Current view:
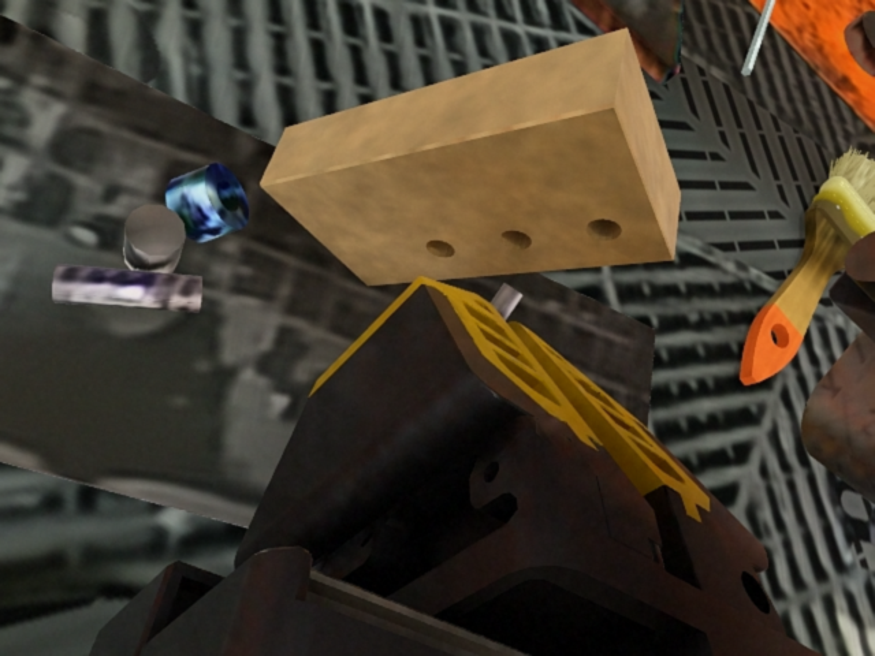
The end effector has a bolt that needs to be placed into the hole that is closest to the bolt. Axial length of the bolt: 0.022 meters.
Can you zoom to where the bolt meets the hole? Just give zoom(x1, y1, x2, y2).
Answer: zoom(450, 200, 590, 340)
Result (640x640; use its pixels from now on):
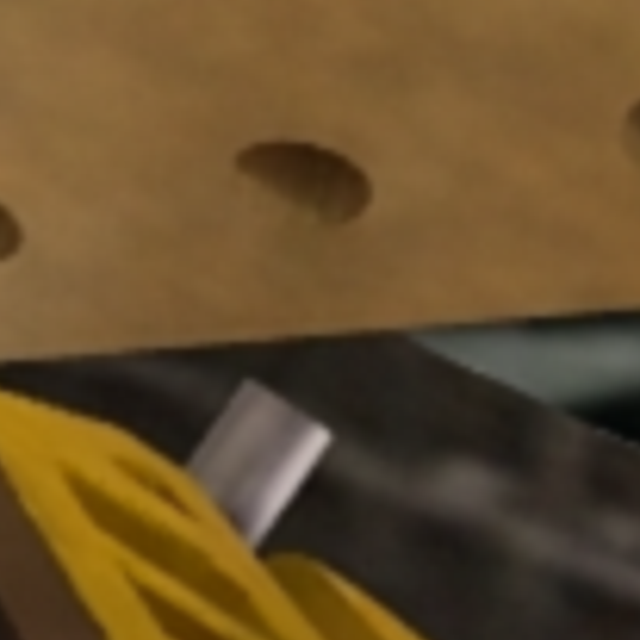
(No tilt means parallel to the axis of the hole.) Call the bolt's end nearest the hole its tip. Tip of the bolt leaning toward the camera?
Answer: Yes
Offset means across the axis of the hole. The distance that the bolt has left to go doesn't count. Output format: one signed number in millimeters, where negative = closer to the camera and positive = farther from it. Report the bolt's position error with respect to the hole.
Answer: -1.3
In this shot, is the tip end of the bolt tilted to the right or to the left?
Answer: It's tilted to the right.
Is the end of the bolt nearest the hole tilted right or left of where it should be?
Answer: right
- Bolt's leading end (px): [289, 406]
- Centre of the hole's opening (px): [298, 185]
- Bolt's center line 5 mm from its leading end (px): [233, 489]
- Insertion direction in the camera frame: [0.24, -0.88, 0.42]
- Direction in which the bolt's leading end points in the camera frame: [0.56, -0.83, -0.08]
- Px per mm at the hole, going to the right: 19.0
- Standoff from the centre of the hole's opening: 14.0 mm
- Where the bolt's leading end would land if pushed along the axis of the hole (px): [341, 179]
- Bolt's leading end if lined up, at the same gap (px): [245, 410]
